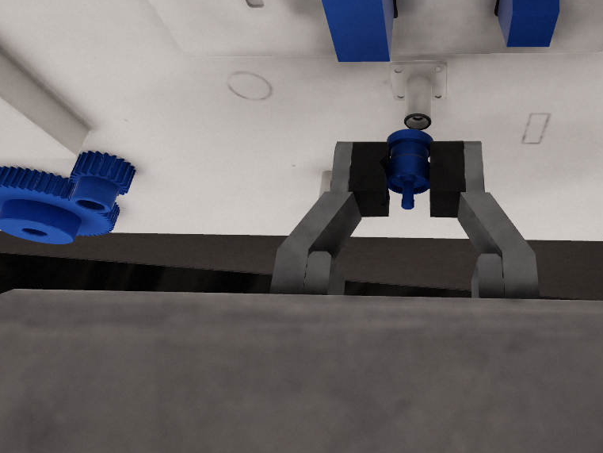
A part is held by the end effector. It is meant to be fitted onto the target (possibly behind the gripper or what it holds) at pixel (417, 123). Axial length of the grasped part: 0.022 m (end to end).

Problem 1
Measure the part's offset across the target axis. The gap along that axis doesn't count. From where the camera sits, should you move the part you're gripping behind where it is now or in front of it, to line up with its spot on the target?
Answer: In front
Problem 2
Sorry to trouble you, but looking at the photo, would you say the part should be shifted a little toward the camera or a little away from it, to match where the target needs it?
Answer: toward
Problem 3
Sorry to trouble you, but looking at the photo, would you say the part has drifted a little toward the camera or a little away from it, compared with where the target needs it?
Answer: away
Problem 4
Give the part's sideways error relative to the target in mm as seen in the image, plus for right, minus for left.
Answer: -2.1 mm
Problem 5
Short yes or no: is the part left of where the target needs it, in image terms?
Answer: Yes
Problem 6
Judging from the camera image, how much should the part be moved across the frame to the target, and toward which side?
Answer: 2.1 mm toward the right
